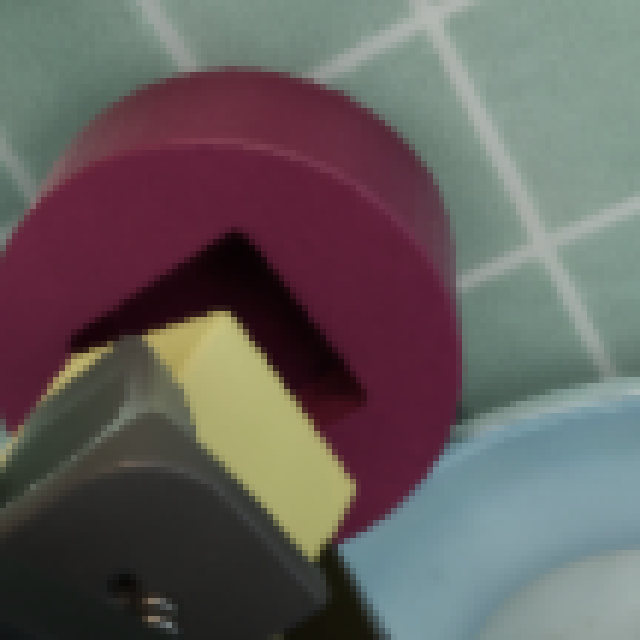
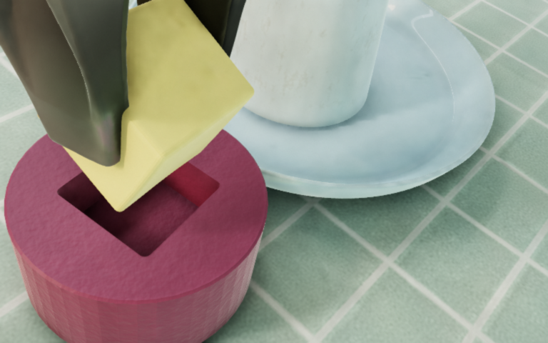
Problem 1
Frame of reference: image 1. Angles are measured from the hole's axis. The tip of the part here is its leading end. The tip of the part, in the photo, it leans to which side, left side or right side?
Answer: right

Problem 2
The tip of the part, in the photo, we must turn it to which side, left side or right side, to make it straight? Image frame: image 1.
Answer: left

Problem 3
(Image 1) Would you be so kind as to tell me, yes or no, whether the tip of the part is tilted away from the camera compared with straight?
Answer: No

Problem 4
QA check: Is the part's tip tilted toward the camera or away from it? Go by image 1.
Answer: The tip is tilted 19° toward the camera.

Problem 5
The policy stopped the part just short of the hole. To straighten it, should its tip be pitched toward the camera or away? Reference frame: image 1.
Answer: Its tip should be pitched away from the camera.

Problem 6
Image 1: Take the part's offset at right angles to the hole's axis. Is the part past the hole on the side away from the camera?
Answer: No

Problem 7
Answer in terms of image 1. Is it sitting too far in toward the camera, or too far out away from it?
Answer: Too far in toward the camera

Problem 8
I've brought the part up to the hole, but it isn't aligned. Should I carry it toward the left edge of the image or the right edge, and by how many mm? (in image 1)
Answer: The left edge, 1.0 mm

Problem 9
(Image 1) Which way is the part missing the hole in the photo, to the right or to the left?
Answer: It's missing it to the right.

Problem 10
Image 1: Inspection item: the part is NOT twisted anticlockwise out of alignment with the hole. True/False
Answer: True

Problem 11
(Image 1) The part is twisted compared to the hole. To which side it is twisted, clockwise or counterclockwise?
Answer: Clockwise
